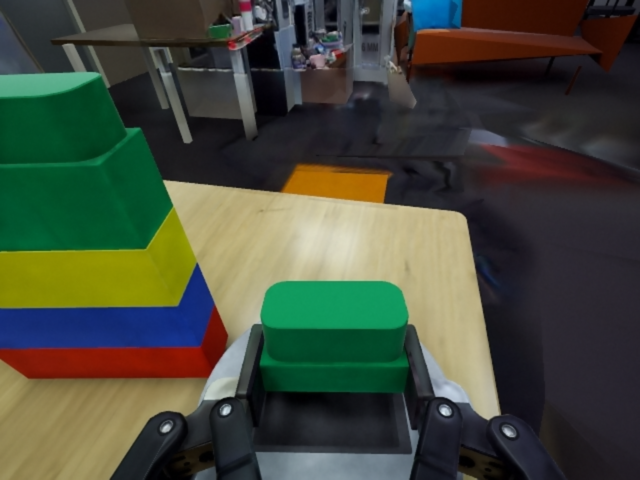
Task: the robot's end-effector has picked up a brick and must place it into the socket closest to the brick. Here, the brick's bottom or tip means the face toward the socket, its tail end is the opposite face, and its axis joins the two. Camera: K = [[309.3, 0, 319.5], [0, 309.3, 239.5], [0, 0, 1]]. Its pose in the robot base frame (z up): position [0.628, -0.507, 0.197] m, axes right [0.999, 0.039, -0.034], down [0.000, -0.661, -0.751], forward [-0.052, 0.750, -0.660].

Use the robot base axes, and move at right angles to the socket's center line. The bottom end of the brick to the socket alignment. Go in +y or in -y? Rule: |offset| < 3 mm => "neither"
-y
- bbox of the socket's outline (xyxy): [252, 371, 400, 447]
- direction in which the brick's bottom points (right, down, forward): [0.03, 0.84, 0.54]
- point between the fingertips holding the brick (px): (333, 333)

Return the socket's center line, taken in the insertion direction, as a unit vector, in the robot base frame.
[0.00, 0.00, -1.00]

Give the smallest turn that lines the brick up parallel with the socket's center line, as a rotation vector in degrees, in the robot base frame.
[9, 0, 0]

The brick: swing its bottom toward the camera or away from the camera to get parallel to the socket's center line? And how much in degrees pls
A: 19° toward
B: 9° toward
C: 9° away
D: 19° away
C

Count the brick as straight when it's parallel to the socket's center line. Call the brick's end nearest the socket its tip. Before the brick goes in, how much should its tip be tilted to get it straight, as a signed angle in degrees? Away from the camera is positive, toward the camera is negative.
+9°
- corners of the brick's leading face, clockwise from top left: (274, 335), (393, 336), (405, 393), (263, 391)
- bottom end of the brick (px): (333, 361)
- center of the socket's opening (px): (325, 405)

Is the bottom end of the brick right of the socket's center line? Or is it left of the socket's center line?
right
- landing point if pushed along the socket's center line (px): (333, 376)
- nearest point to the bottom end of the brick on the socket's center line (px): (325, 391)
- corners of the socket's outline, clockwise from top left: (264, 371), (388, 371), (400, 447), (252, 445)

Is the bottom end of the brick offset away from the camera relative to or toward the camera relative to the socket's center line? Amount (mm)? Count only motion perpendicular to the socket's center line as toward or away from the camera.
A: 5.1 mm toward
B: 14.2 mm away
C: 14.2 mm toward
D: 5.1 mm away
B

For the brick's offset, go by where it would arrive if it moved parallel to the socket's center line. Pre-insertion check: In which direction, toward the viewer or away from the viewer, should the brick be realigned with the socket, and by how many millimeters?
Toward the viewer, 14.2 mm
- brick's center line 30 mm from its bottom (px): (333, 318)
